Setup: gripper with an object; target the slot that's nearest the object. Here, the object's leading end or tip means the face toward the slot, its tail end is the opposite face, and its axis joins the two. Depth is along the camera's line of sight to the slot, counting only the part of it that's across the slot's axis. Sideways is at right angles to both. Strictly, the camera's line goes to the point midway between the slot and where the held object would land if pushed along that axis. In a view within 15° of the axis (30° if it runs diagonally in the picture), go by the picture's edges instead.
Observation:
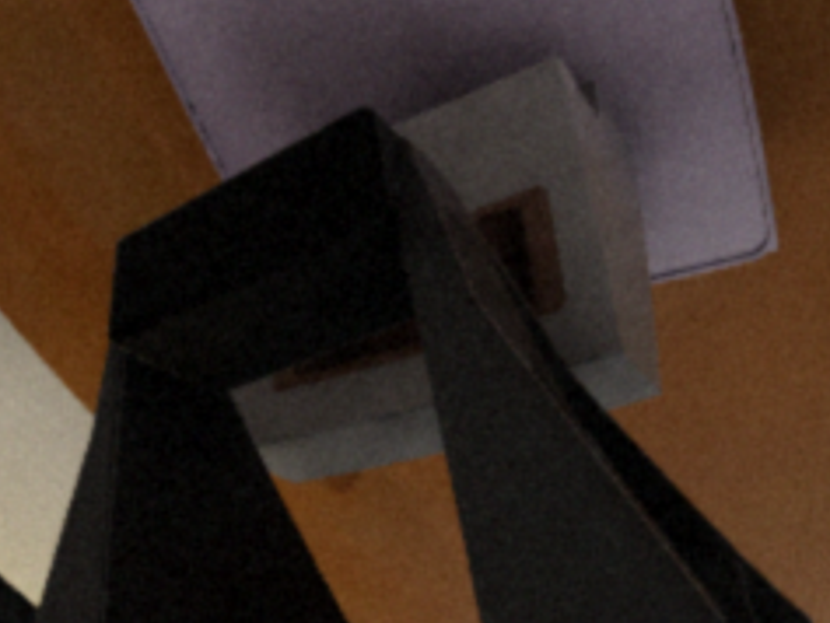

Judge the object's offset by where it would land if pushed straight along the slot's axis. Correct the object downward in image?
No

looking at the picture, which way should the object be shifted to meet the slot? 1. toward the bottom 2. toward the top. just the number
2

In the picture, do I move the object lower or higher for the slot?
Move it higher in the picture.

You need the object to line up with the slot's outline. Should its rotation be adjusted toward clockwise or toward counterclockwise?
It should be adjusted toward clockwise.

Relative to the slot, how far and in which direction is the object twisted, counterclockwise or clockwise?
It's twisted 5° counterclockwise.

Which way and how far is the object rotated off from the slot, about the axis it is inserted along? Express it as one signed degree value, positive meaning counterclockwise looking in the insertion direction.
+5°

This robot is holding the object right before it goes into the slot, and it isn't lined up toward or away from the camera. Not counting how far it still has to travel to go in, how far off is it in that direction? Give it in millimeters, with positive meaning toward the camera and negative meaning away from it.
+10.5 mm

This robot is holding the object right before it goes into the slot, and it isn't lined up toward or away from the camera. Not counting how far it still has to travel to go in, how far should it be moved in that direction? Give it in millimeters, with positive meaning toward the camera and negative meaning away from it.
-10.5 mm

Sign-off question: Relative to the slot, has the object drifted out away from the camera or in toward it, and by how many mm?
In toward the camera, 10.5 mm
